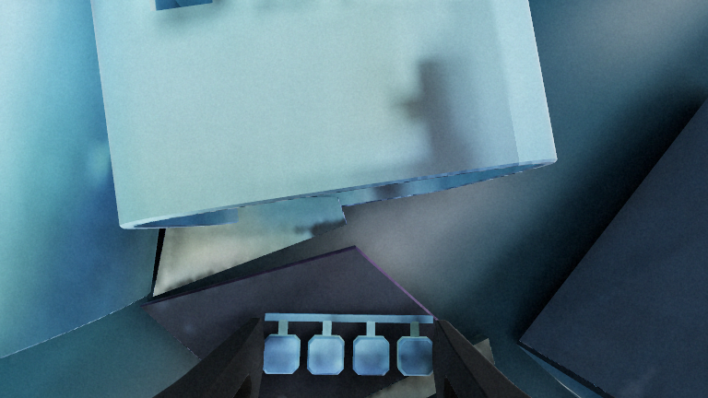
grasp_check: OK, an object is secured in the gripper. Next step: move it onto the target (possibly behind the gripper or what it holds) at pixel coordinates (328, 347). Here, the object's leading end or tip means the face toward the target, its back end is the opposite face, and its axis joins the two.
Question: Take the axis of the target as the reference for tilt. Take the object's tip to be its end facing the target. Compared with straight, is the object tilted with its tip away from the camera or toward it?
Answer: It's tilted with its tip away from the camera.

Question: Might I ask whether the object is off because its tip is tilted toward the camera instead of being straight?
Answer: No

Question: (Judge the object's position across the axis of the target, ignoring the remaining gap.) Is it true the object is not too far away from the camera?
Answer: Yes

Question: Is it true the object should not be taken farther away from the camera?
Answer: No

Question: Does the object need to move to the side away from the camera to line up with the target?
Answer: Yes

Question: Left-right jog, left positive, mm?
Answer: 6.5 mm

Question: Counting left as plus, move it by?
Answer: 6.5 mm

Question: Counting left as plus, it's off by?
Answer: -6.5 mm

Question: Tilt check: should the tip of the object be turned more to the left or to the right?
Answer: left

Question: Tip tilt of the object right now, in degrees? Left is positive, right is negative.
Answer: -3.2°

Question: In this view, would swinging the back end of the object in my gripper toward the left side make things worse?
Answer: Yes
